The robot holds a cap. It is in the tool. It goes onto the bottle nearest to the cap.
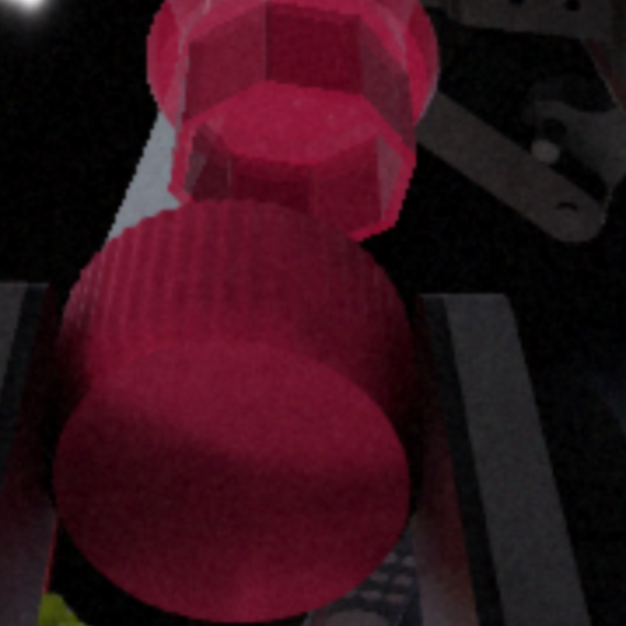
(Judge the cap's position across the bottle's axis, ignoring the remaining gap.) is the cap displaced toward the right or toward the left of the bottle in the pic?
toward the left
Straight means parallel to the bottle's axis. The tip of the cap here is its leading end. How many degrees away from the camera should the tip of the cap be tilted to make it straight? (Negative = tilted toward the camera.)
-13°
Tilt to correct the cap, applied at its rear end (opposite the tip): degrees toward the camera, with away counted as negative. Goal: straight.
-13°
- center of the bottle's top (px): (292, 175)
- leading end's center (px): (235, 348)
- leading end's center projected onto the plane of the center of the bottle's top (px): (240, 174)
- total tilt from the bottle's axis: 13 degrees
